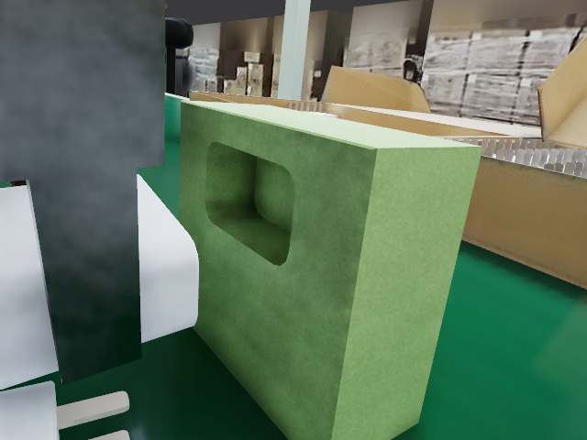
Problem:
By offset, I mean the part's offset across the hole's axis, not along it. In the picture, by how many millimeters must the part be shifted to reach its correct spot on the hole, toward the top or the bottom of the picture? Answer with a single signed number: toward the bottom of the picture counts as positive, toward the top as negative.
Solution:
-10.6 mm
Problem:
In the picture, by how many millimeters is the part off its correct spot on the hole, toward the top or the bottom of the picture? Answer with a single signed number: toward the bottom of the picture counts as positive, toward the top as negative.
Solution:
+10.6 mm
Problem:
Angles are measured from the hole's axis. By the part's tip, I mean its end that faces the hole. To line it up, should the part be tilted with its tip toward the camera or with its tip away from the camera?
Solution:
Tilt it 3° with its tip away from the camera.
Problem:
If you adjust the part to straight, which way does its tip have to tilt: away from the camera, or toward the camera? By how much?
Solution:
Away from the camera, 3 degrees
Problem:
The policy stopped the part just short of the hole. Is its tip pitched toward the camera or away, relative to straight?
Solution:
Its tip is pitched toward the camera.
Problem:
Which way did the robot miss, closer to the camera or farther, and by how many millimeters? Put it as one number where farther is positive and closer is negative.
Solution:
+6.0 mm
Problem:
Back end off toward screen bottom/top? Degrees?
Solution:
Toward screen bottom, 4°
